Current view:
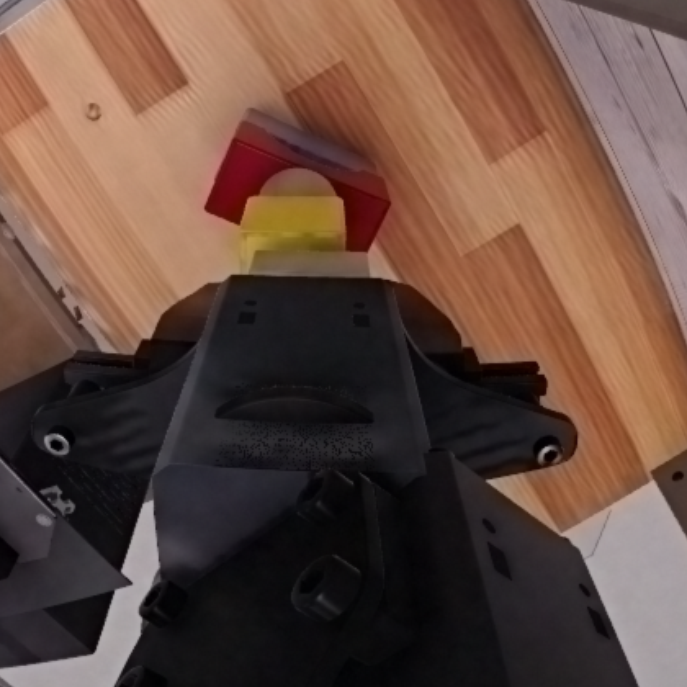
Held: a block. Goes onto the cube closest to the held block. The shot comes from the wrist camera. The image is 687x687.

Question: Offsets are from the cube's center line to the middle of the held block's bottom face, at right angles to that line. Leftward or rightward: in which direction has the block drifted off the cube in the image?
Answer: Rightward
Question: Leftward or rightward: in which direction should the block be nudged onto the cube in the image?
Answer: Leftward
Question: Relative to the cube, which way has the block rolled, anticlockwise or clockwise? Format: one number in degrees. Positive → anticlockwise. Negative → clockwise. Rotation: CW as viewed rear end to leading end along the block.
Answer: 0.2
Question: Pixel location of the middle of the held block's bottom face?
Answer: (309,300)
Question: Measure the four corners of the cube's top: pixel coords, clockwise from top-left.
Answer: (239,231), (344,234), (340,331), (240,327)
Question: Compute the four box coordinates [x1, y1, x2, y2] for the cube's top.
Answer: [239, 231, 344, 331]
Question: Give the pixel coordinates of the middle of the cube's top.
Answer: (291,283)
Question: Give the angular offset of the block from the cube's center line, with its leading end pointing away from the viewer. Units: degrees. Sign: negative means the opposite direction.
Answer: 0.8
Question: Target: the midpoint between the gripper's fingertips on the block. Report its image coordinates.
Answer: (308,314)
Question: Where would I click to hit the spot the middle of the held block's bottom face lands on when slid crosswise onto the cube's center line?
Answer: (290,288)
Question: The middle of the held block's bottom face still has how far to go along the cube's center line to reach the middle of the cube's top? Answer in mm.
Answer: 3.4 mm
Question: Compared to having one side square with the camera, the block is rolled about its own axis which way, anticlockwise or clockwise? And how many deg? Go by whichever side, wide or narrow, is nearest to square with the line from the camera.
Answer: anticlockwise, 0.6 degrees
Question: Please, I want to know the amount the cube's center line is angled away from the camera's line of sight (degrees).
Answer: 26.4 degrees
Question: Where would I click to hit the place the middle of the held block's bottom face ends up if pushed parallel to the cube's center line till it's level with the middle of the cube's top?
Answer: (309,294)
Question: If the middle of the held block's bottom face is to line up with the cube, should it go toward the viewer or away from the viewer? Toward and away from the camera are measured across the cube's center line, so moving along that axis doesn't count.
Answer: toward
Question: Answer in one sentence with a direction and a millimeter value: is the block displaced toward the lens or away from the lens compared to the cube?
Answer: It is displaced 3.1 mm away from the lens.
